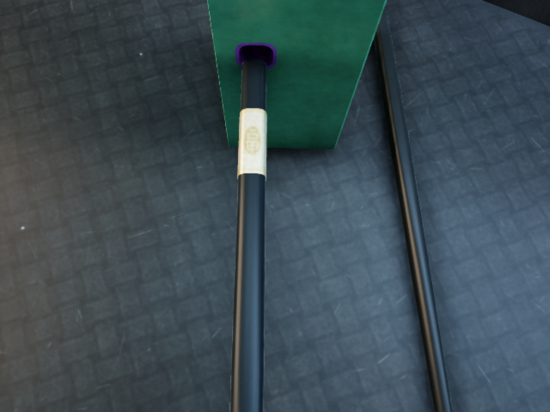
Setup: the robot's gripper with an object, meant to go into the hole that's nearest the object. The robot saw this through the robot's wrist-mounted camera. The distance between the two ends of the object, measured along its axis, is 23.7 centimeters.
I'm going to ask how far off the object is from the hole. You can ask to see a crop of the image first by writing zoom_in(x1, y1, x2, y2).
zoom_in(190, 10, 330, 150)
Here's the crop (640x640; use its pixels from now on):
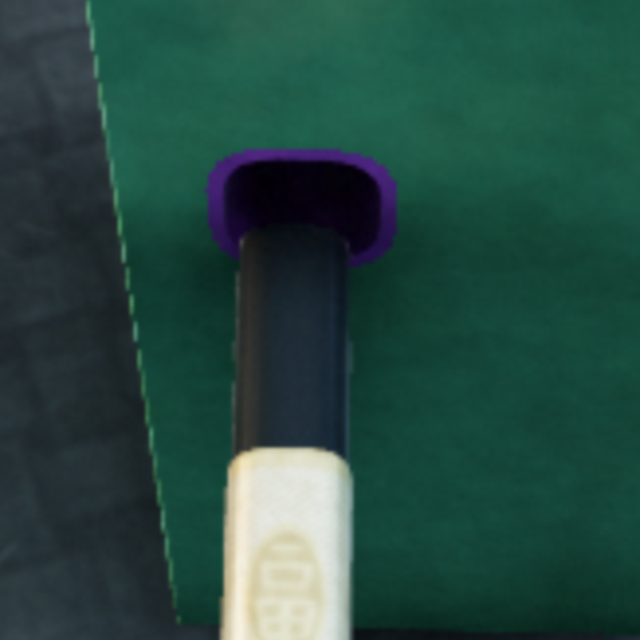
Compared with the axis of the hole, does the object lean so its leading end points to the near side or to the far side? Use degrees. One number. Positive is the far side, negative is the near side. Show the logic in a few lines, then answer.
Leading end at (294, 253)
10 mm back along its center line: (292, 383)
If it were straight, that would be at (290, 388)
The difference has a component of 4.9 px to the near side
At about 8.77 px/mm, that's 4.9 / 8.77 = 0.6 mm
Its rear end leans asin(0.6 / 10) = 3° that way, so its leading end points to the far side
Answer: 3
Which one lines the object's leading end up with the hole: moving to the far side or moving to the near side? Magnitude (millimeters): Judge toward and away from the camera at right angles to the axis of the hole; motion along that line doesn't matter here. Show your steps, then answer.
Leading end at (294, 253), hole at (302, 211)
Gap along the axis ≈ 0.8 mm
Pushed straight in, it lands at (295, 242)
Its miss has a component of 31.8 px to the far side
Scale that way ≈ 9.74 px/mm
Offset = 31.8 / 9.74 = 3.3 mm
Answer: Near side, 3.3 mm
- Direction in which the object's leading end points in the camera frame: [0.00, -0.93, 0.37]
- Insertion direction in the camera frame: [0.01, -0.95, 0.32]
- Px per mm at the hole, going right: 15.8
